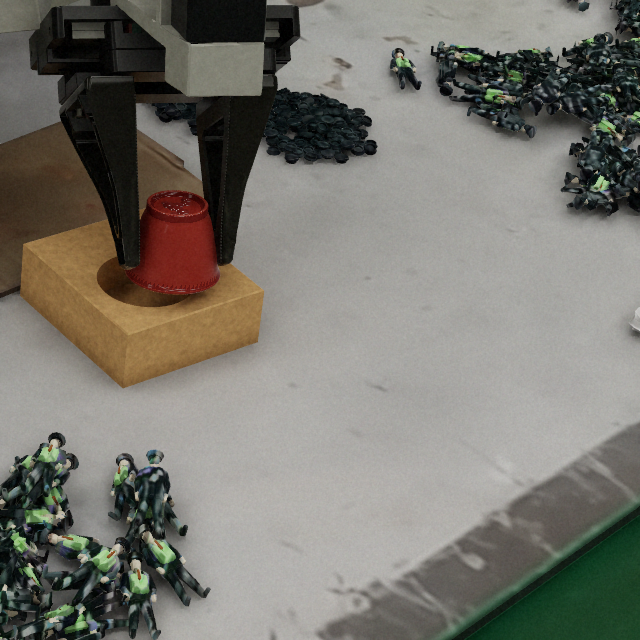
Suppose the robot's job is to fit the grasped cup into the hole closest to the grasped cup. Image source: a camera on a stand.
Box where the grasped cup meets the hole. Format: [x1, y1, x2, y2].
[40, 120, 310, 390]
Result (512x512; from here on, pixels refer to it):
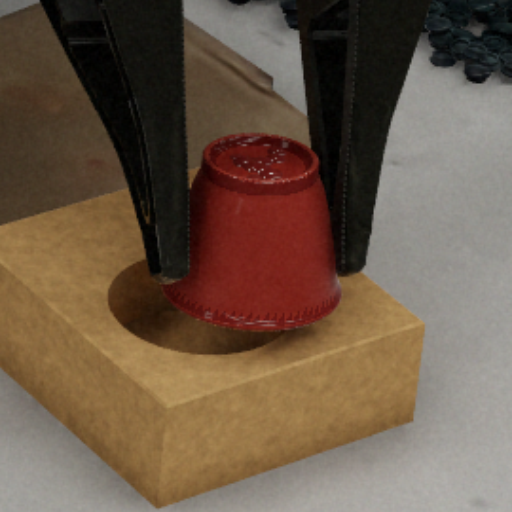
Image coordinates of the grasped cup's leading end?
(251, 291)
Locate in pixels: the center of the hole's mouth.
(201, 302)
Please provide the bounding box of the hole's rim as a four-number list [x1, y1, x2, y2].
[108, 252, 293, 355]
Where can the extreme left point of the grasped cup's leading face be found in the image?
(160, 284)
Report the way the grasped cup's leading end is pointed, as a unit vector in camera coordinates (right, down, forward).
[-0.09, 0.89, 0.46]
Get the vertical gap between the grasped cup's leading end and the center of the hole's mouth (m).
0.005
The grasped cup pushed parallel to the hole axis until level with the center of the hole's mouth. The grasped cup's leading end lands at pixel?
(249, 312)
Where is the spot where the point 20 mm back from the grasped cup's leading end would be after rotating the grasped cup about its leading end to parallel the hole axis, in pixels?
(259, 212)
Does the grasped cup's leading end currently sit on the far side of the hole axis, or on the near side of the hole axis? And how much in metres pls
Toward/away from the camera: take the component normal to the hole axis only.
0.002 m to the near side
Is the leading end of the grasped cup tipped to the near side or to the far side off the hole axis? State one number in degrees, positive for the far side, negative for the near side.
-6
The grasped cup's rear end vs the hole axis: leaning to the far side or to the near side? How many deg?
6 degrees to the far side
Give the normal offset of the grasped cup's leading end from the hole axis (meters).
0.011
